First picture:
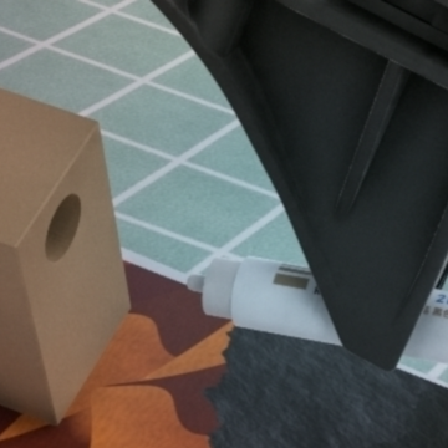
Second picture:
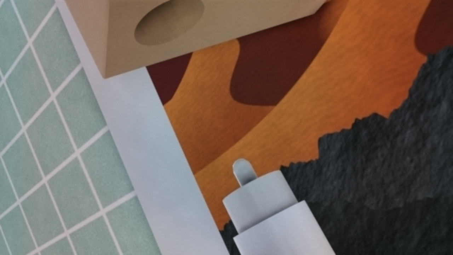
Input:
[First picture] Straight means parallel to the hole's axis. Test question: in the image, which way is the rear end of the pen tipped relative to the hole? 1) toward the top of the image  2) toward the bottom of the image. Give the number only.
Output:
1
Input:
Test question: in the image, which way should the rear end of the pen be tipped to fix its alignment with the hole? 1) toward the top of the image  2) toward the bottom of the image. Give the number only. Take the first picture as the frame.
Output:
2
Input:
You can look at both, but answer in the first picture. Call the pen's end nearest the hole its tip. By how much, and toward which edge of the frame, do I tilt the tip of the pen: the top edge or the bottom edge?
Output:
9° toward the top edge
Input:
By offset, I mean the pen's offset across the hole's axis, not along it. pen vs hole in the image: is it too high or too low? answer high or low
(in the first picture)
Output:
low
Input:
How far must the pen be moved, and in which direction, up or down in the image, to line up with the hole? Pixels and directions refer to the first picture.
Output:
2 mm up
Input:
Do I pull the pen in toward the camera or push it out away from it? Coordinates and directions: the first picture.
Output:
Push it out away from the camera, 1 mm.
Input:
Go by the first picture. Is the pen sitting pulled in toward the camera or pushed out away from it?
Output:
Pulled in toward the camera, 1 mm.
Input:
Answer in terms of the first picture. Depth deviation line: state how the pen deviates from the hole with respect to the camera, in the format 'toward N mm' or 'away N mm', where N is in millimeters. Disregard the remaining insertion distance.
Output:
toward 1 mm
